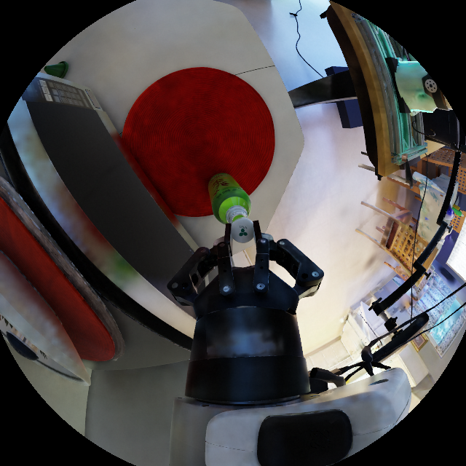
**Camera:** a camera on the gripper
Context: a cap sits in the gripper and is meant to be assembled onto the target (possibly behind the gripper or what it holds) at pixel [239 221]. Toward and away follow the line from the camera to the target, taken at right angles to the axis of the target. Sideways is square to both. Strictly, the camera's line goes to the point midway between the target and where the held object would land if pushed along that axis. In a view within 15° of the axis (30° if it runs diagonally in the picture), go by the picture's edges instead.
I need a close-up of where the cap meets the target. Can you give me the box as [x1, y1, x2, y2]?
[180, 170, 280, 270]
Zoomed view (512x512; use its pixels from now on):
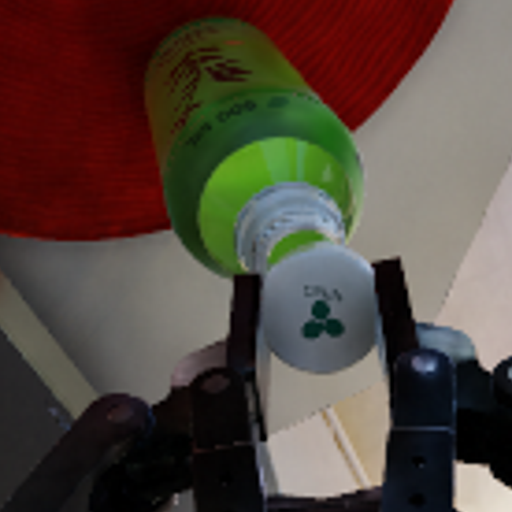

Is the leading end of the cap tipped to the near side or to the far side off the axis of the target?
far side

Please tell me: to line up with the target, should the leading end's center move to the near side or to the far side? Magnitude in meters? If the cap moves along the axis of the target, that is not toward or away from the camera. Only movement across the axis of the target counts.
0.0005 m to the near side

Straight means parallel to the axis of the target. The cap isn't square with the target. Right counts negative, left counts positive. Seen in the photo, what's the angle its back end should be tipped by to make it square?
-5°
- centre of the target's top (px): (303, 266)
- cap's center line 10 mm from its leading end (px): (321, 308)
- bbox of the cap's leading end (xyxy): [262, 241, 381, 359]
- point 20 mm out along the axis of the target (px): (320, 301)
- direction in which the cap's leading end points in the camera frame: [0.07, -0.19, 0.98]
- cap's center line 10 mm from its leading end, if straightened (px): (331, 320)
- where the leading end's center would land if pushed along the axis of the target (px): (305, 267)
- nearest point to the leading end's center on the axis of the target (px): (319, 300)
